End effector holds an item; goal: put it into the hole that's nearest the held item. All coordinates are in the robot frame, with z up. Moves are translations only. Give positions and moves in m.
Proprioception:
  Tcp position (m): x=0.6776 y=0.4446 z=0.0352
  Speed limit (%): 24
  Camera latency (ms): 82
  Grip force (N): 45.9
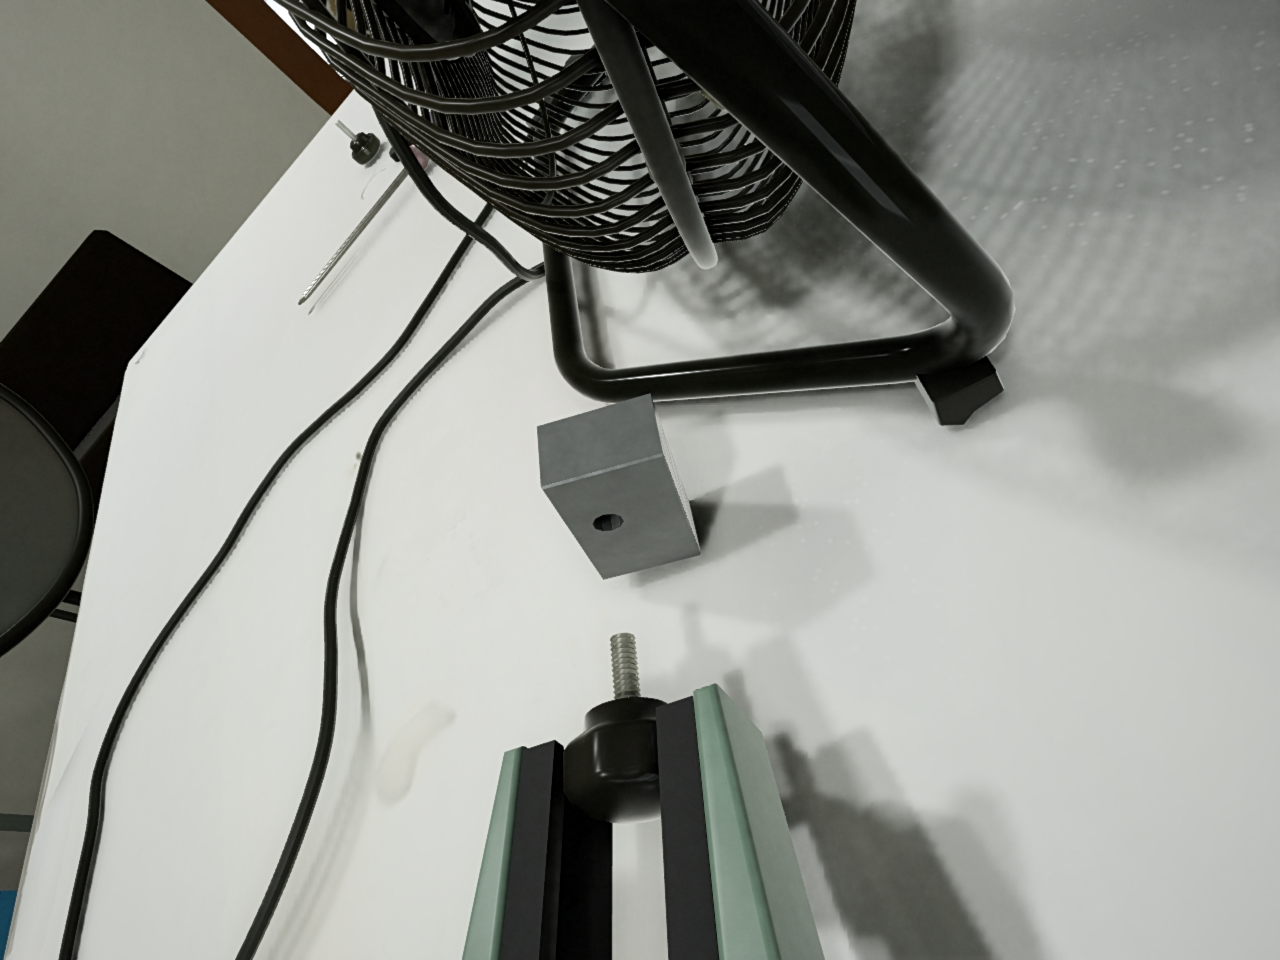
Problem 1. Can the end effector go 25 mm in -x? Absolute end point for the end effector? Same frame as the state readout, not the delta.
x=0.6526 y=0.4446 z=0.0352
